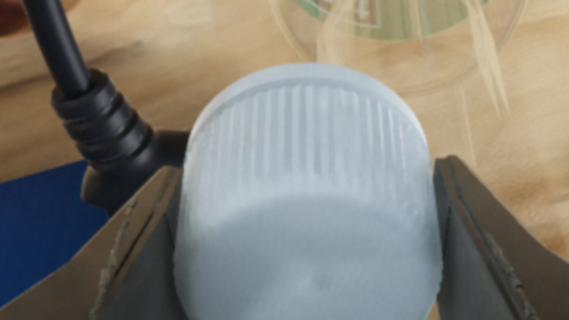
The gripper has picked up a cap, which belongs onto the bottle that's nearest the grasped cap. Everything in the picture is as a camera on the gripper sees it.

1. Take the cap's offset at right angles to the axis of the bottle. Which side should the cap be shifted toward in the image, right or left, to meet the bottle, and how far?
Right, 14.5 mm
